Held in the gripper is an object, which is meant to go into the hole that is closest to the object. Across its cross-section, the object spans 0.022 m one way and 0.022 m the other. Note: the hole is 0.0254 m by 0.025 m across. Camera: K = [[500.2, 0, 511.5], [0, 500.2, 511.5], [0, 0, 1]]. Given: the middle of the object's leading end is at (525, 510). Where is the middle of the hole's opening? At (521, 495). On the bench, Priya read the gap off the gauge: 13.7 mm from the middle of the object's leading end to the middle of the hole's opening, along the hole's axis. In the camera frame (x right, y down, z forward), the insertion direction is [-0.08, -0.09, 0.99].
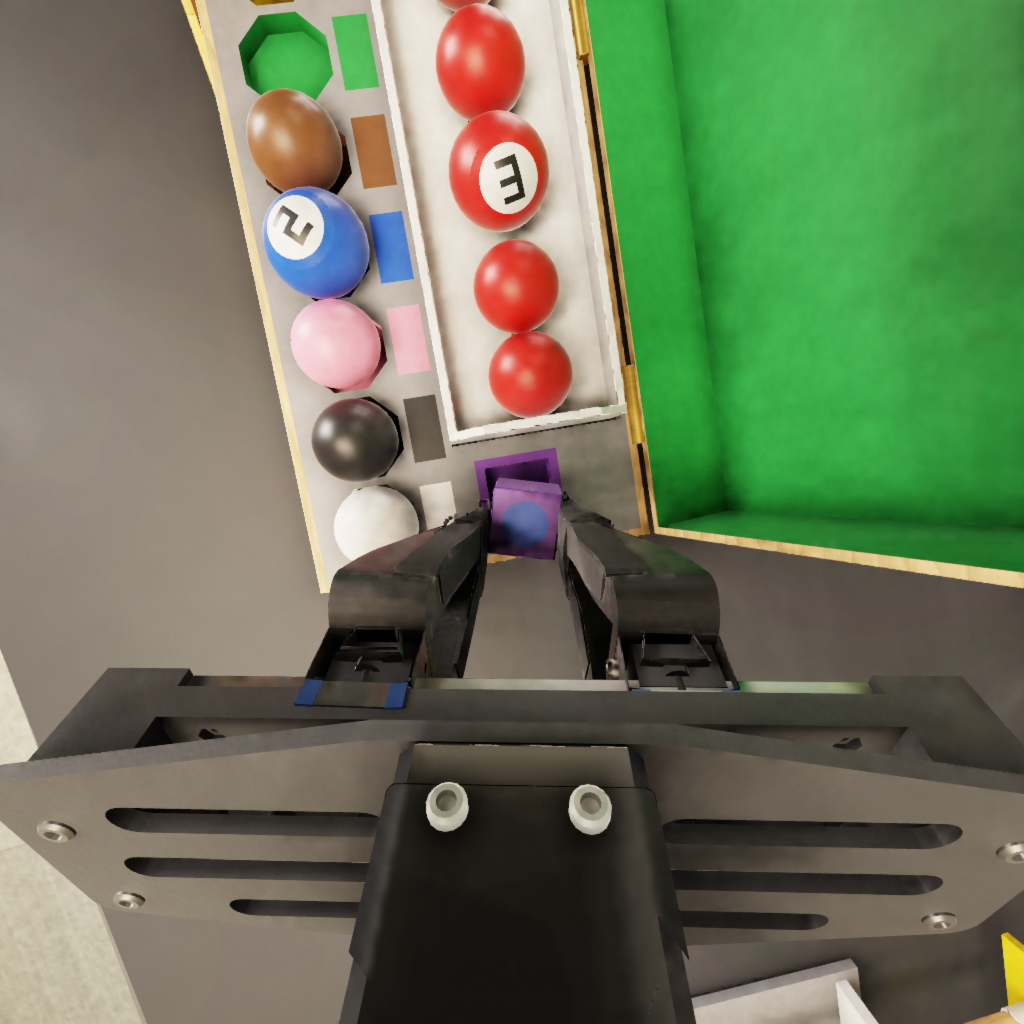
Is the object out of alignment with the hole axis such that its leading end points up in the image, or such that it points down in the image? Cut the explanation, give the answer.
up
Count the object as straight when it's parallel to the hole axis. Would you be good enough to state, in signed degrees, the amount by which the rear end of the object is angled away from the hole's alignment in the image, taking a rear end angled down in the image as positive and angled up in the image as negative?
+7°
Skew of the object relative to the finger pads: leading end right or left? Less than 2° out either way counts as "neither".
neither
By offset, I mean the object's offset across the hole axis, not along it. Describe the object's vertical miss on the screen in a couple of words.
Too far down
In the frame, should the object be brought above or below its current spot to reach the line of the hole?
Above
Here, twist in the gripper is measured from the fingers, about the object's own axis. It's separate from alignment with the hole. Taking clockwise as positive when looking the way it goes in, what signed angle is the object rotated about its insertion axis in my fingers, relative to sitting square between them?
7°
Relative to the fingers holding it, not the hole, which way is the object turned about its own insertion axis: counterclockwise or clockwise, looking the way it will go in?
Clockwise
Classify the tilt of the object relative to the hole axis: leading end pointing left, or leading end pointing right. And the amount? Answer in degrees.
7° right
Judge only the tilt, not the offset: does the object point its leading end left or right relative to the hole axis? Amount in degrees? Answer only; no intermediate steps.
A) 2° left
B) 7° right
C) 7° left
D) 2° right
B
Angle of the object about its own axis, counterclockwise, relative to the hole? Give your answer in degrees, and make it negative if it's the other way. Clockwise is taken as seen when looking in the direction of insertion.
-15
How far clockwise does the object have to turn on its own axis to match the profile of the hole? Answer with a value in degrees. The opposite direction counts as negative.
-15
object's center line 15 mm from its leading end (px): (524, 519)
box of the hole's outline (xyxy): [484, 458, 558, 532]
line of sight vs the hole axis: 7°
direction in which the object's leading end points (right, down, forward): [0.03, -0.20, 0.98]
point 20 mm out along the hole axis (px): (527, 498)
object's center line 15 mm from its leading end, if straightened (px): (530, 514)
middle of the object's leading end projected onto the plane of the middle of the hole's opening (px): (521, 507)
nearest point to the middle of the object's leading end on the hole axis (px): (525, 497)
